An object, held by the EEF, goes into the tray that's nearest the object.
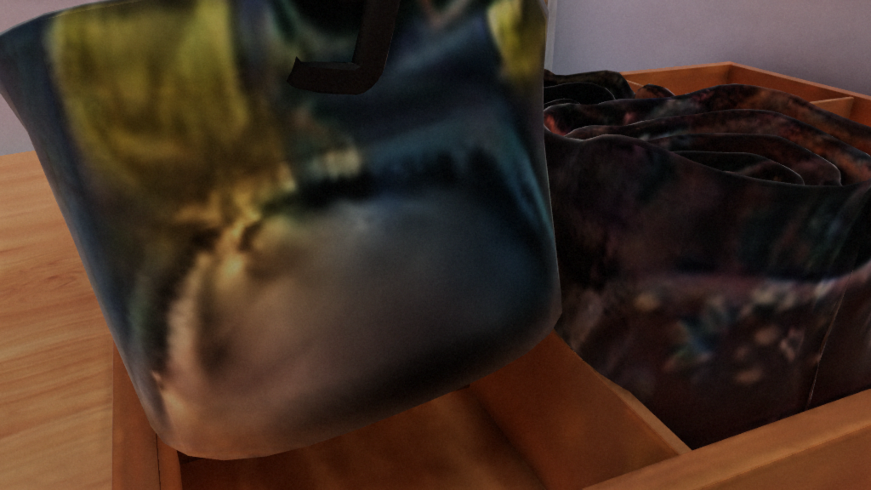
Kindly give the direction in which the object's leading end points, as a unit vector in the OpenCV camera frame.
[0.17, 0.90, 0.40]

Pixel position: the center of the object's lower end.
(343, 305)

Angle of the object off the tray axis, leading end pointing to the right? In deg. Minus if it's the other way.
10

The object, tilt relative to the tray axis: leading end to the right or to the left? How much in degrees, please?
right, 10°

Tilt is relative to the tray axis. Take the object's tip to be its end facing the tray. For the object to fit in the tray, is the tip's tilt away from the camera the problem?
No

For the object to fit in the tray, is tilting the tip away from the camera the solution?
Yes

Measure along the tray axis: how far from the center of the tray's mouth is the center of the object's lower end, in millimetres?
10.3 mm

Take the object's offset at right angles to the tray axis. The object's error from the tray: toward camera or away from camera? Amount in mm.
Away from camera, 10.8 mm.

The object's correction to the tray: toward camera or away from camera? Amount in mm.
Toward camera, 10.8 mm.

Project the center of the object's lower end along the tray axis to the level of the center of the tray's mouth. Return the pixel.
(346, 348)

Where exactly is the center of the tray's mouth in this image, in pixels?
(376, 377)

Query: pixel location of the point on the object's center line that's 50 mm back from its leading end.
(277, 56)
